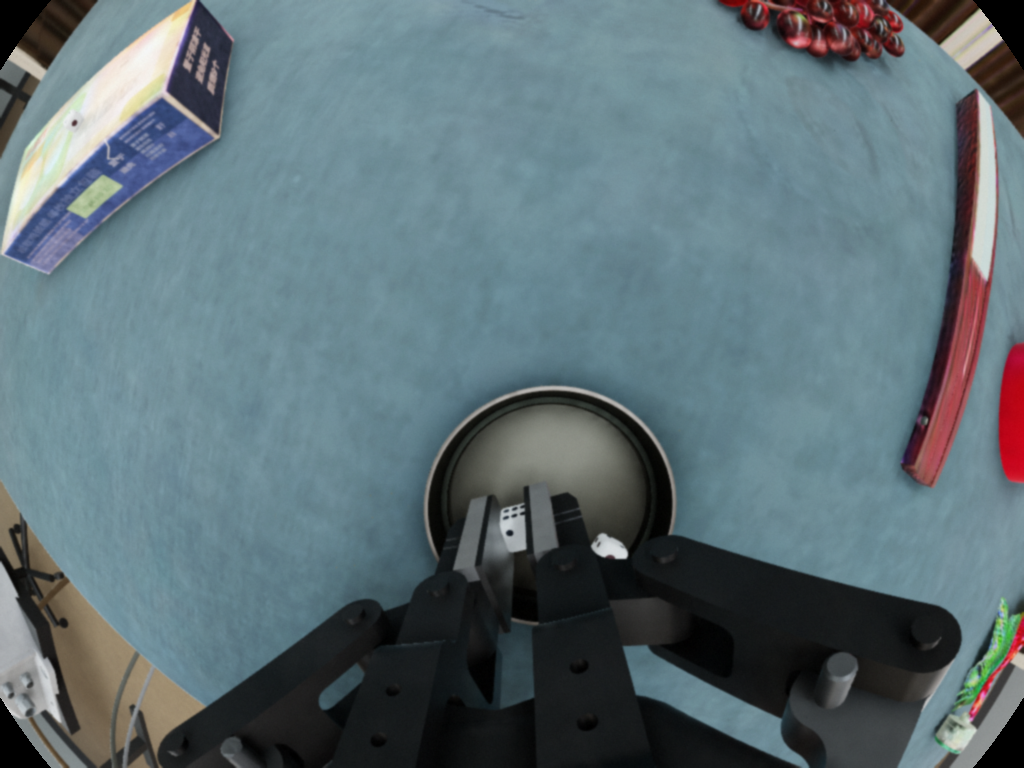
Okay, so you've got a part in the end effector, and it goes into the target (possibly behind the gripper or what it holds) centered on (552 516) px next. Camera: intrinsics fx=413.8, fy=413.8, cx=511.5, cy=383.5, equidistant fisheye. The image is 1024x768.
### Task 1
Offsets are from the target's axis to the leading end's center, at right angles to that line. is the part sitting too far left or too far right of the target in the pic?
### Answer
too far left

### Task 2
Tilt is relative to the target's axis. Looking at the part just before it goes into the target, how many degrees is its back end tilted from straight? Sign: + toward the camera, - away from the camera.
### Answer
-14°

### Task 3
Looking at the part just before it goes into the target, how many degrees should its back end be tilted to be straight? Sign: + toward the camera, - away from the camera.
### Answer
+14°

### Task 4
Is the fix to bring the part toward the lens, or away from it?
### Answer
Away from the lens, 1.3 mm.

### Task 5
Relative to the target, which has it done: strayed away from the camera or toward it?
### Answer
toward
